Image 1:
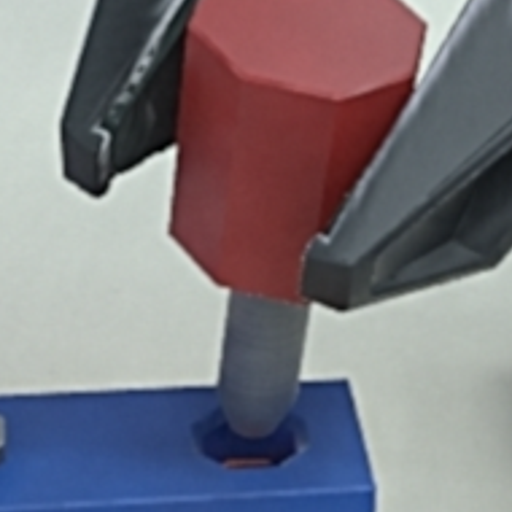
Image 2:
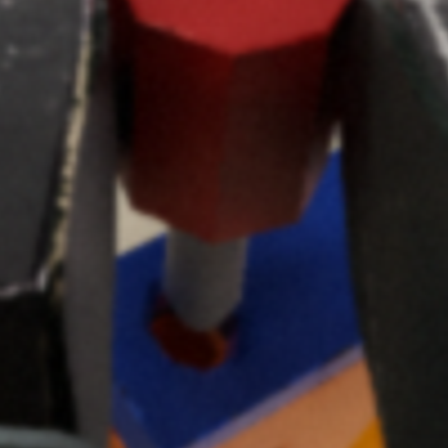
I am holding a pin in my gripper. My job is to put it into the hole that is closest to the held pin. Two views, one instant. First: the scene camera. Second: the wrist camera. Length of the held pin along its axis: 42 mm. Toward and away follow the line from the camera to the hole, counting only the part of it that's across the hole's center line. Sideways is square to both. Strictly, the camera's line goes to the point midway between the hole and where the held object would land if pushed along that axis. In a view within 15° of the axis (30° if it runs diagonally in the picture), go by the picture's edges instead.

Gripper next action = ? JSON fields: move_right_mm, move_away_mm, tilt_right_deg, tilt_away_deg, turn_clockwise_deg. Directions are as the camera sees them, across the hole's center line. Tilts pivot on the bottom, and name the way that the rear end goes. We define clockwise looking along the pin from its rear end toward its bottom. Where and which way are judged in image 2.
{"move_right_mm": 0.2, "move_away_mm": 0.1, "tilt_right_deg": 13, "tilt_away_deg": -2, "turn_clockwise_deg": 0}
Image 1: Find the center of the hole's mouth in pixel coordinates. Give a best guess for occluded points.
(250, 435)
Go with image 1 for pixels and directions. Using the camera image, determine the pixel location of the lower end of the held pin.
(251, 422)
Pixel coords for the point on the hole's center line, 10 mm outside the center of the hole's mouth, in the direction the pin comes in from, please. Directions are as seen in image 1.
(250, 337)
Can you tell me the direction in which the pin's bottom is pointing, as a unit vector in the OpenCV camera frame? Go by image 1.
[-0.18, 0.70, 0.69]
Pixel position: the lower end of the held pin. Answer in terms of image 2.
(199, 312)
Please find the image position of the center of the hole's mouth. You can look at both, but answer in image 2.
(197, 320)
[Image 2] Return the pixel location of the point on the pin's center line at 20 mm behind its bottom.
(213, 167)
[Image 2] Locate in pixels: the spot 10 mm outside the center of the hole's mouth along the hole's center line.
(225, 266)
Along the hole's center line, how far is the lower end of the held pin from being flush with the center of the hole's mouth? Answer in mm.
1.4 mm
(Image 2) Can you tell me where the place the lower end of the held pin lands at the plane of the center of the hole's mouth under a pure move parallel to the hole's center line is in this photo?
(195, 319)
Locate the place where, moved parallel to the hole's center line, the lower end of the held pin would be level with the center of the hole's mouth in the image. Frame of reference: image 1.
(251, 436)
